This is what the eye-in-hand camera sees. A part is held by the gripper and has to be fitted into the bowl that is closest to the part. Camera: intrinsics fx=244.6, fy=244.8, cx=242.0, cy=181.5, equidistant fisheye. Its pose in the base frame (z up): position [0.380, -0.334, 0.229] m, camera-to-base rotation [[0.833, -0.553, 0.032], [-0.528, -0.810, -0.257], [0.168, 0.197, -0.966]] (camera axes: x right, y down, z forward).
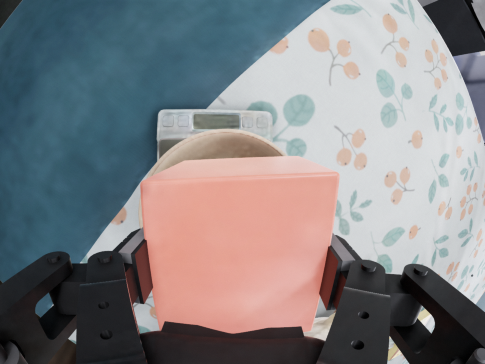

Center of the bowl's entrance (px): (225, 219)
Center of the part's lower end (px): (239, 216)
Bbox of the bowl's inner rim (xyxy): [141, 133, 304, 288]
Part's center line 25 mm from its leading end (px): (238, 231)
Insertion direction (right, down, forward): [-0.17, -0.20, 0.97]
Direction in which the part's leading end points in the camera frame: [0.00, -0.19, 0.98]
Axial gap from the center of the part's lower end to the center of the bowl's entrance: 7.6 mm
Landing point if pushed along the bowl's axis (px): (237, 212)
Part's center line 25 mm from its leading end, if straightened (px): (246, 231)
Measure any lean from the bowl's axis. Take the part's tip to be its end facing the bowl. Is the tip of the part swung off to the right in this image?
Yes.
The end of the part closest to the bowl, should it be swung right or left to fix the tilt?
It should be swung left.
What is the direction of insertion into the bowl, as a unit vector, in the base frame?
[0.00, 0.00, -1.00]
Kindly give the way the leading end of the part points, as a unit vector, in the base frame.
[0.14, -0.10, -0.99]
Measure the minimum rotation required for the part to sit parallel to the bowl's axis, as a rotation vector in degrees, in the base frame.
[6, 8, 0]
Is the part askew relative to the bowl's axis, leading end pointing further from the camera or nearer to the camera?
Further
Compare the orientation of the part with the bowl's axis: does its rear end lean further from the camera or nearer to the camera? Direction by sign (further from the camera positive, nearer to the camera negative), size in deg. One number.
-3.6
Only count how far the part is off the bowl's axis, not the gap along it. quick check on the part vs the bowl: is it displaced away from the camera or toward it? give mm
toward the camera, 1.6 mm
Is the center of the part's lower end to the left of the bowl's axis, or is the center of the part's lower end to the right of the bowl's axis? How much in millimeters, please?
9.2 mm right
